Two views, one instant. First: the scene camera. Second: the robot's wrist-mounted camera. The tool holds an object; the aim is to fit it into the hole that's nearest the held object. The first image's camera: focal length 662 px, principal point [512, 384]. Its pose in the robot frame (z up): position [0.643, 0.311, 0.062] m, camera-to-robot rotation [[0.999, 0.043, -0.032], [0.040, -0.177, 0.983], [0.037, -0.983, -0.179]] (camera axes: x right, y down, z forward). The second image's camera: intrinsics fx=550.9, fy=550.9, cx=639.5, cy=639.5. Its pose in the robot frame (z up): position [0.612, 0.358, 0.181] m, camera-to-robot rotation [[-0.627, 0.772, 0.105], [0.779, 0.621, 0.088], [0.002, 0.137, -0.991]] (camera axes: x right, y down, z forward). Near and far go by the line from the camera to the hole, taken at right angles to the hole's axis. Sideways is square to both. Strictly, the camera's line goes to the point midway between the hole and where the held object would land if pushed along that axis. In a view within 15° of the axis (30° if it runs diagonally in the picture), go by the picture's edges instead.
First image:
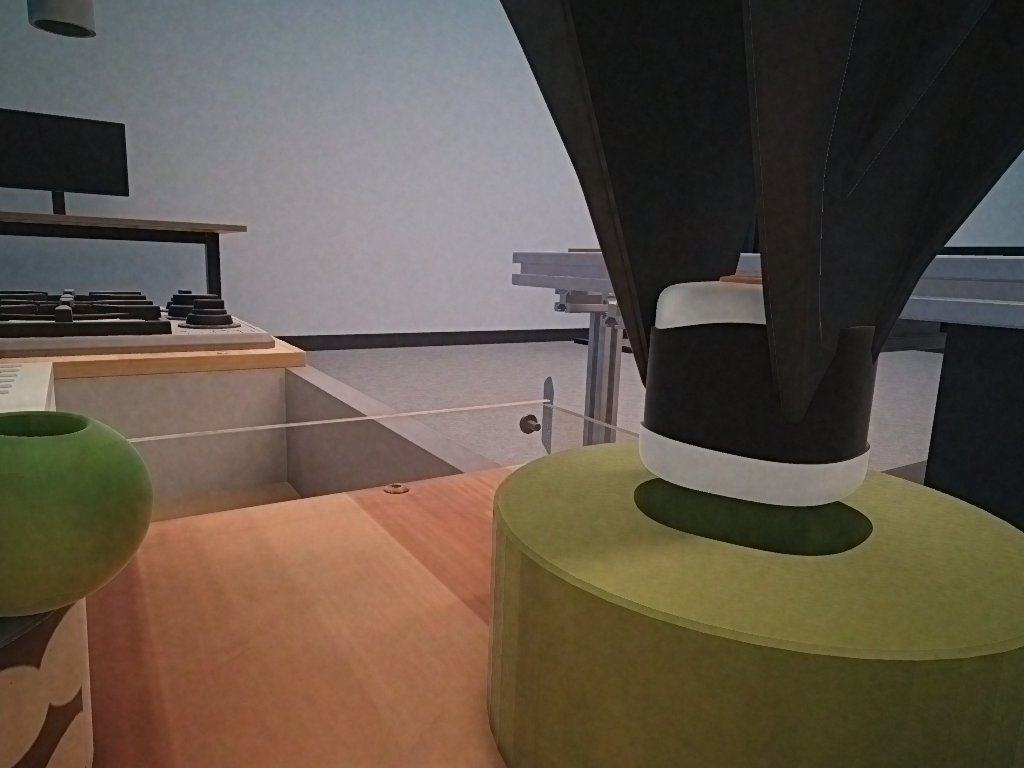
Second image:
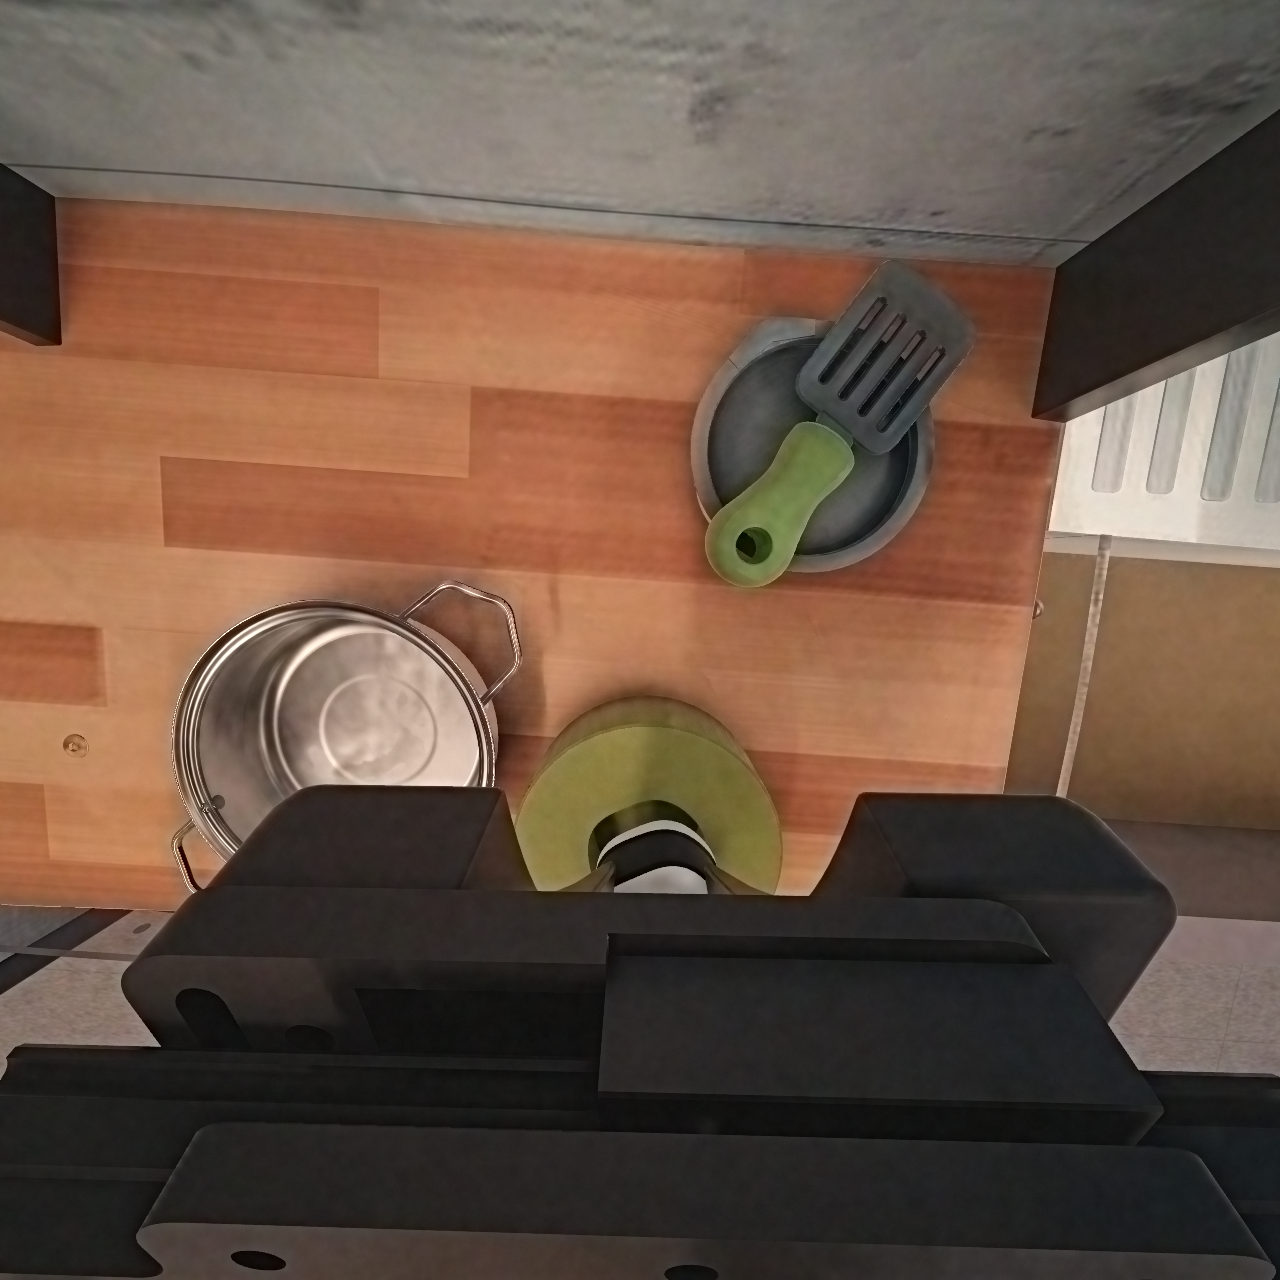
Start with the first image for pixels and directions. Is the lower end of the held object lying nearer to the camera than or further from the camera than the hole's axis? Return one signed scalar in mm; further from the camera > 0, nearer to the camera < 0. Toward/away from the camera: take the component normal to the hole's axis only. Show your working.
The first image: leading end at [745, 472], hole at [747, 506]
The second image: leading end at [656, 872], hole at [647, 856]
Let g be the gap along the axis, d the offset away from the first image's camera, and s the offset to the right in the first image
s ≈ -0.9 mm
In the first image it looks 5.5 mm out along the axis: 0.95 g + 0.32 d = 5.5
In the second image it looks 4.6 mm out along the axis: 0.49 g + 0.75 d + 0.45 s = 4.6
Solving: g = 4.5 mm, d = 3.7 mm
Answer: 3.7

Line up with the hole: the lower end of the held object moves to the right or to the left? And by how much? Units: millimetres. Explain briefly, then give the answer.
Leading end at [745, 472], hole at [747, 506]
Gap along the axis ≈ 4.6 mm
Pushed straight in, it lands at [742, 499]
Its miss has a component of 5.5 px to the left
Scale that way ≈ 6.44 px/mm
Offset = 5.5 / 6.44 = 0.9 mm
Answer: 0.9 mm right
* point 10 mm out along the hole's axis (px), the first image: [753, 447]
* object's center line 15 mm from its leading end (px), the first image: [754, 384]
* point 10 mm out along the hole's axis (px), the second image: [647, 874]
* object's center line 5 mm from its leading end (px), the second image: [656, 882]
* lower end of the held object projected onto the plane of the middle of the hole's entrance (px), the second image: [655, 864]
